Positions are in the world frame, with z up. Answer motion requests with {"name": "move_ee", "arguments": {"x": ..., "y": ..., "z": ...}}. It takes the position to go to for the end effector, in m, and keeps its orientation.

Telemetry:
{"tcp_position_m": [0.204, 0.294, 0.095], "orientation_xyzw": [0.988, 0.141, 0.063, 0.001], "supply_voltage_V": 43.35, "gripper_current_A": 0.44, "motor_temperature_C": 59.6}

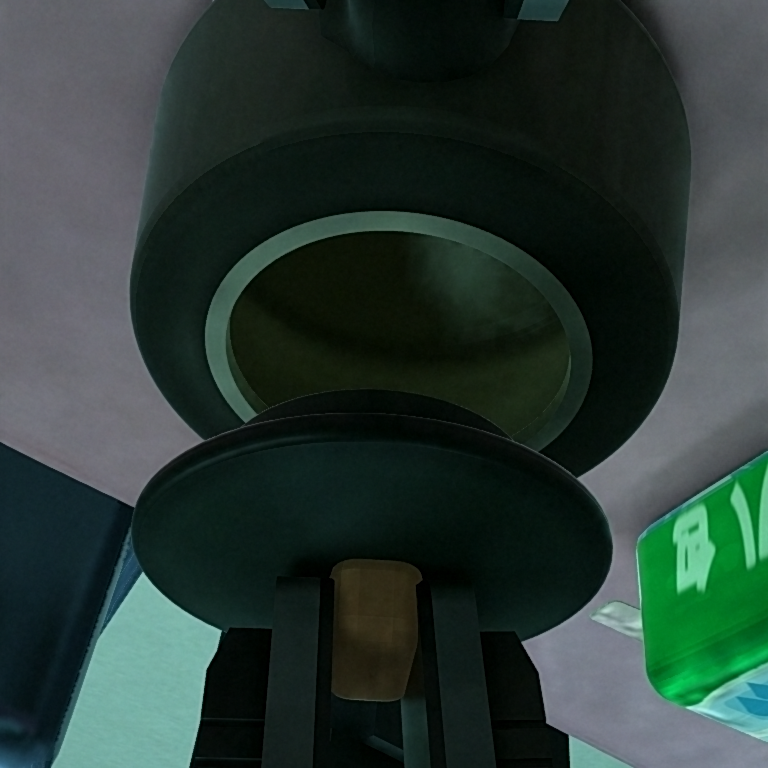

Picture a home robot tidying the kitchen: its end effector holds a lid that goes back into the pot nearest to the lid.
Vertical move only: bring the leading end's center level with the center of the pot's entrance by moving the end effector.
{"name": "move_ee", "arguments": {"x": 0.204, "y": 0.294, "z": 0.071}}

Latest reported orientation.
[0.988, 0.141, 0.063, 0.001]
